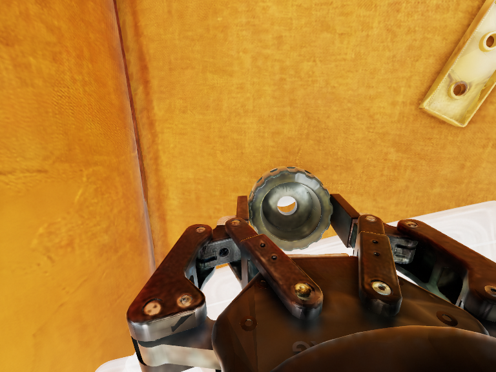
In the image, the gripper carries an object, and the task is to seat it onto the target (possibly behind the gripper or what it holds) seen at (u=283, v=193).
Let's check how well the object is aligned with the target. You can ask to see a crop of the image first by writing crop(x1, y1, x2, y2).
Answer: crop(220, 150, 330, 260)
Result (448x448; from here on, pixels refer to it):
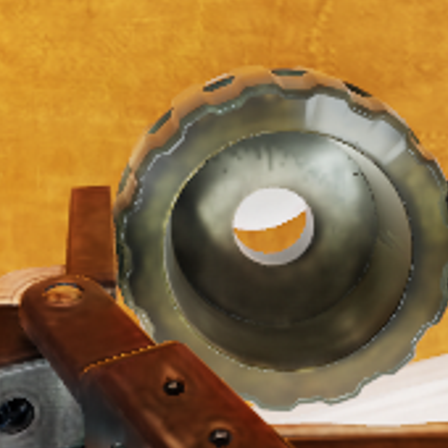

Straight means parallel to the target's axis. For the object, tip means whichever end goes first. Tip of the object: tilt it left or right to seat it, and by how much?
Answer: Right by 3°

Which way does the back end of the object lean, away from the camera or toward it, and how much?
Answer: Toward the camera, 10 degrees.

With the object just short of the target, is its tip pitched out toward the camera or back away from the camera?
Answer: Back away from the camera

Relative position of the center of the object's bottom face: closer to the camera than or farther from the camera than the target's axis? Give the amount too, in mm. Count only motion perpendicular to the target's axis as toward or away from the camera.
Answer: farther, 4 mm

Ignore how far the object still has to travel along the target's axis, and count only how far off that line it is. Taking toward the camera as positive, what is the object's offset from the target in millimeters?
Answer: -4 mm
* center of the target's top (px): (257, 177)
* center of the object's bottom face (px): (267, 215)
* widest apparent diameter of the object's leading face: 307 px
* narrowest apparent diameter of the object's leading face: 294 px
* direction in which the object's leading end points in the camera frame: [0.06, -0.14, 0.99]
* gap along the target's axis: 12 mm
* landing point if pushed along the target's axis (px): (261, 193)
